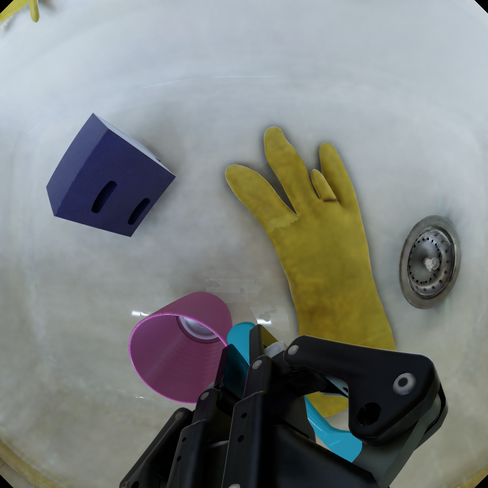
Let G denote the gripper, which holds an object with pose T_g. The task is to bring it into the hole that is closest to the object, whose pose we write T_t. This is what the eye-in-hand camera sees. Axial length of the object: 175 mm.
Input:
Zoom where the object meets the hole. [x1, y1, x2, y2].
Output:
[80, 170, 310, 400]
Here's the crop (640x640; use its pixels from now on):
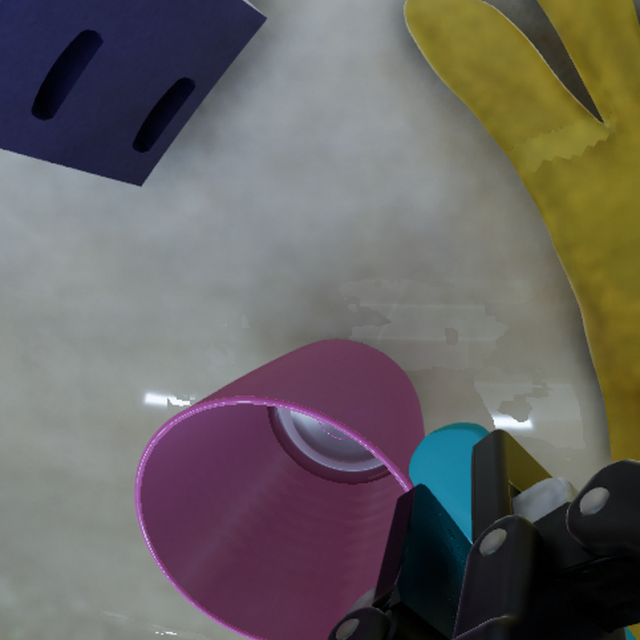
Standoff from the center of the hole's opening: 114.9 mm
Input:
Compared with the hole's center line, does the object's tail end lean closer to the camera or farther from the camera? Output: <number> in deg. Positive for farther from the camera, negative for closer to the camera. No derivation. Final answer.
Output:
+5.6
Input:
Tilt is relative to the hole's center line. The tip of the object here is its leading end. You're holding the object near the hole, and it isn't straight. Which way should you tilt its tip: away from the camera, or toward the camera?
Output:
away
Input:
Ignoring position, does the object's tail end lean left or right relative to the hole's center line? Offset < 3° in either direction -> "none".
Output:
Left
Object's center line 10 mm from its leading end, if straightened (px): (460, 465)
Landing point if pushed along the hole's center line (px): (165, 130)
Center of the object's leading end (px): (429, 433)
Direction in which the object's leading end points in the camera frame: [-0.60, -0.75, 0.27]
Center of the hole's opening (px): (161, 114)
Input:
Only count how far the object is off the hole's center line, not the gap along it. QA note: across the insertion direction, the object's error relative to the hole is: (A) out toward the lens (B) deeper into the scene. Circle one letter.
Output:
B
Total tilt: 9.0°
